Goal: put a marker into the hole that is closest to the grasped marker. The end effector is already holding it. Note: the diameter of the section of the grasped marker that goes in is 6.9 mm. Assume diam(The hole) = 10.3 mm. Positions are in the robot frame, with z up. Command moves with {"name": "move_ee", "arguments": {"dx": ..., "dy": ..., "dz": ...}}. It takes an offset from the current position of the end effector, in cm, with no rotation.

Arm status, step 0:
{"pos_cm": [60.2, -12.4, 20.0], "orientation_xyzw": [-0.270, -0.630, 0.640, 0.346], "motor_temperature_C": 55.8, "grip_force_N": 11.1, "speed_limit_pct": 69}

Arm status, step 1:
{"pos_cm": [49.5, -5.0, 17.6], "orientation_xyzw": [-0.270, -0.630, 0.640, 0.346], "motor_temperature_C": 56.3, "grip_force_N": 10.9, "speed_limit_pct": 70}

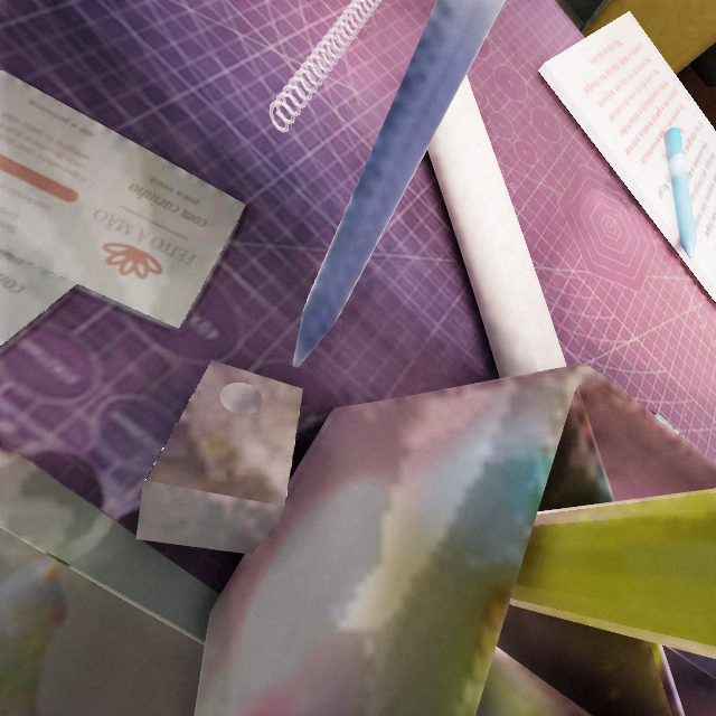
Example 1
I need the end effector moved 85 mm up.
{"name": "move_ee", "arguments": {"dx": 0.0, "dy": 0.0, "dz": 8.5}}
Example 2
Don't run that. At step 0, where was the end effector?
[60.2, -12.4, 20.0]
